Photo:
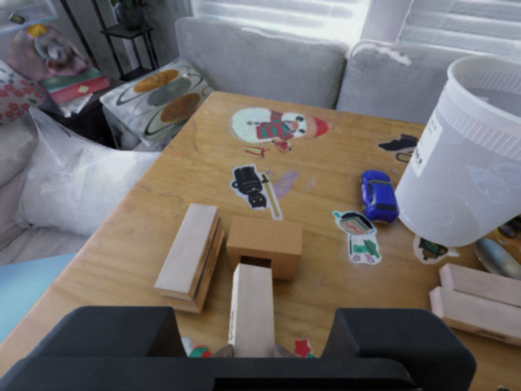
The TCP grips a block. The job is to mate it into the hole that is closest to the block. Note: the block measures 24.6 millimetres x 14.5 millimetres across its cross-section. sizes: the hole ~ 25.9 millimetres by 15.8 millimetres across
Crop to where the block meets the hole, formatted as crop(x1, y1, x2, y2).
crop(150, 190, 340, 380)
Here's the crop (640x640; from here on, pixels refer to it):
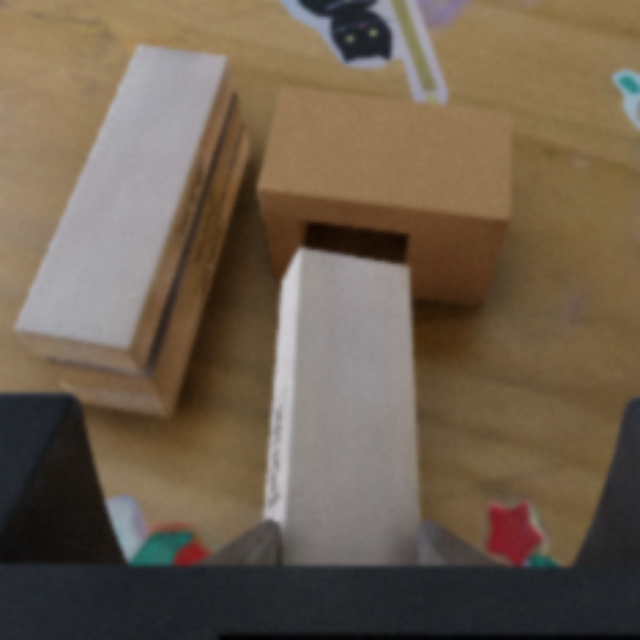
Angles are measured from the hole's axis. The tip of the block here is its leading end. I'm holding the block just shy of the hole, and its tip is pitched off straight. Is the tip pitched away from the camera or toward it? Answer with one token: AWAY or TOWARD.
AWAY
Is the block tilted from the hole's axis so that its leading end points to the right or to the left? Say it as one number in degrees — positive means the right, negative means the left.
-7
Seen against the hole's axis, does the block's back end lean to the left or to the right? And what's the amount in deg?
Right, 7 degrees
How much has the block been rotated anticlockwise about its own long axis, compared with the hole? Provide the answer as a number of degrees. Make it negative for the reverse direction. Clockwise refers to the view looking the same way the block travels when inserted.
-18
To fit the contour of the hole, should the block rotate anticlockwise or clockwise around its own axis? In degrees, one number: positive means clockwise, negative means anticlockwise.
-18
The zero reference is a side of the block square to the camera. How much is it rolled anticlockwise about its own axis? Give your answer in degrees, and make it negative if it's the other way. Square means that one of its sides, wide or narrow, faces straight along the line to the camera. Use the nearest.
-17
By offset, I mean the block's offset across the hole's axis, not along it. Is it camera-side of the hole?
Yes.
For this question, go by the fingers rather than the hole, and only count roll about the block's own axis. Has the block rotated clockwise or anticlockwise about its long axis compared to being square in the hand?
Clockwise
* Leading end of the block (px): (345, 272)
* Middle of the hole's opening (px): (353, 242)
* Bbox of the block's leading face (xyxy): [281, 245, 410, 297]
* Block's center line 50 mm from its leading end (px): (340, 536)
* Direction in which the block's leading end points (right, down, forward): [-0.01, -0.69, 0.72]
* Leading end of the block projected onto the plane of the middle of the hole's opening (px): (354, 214)
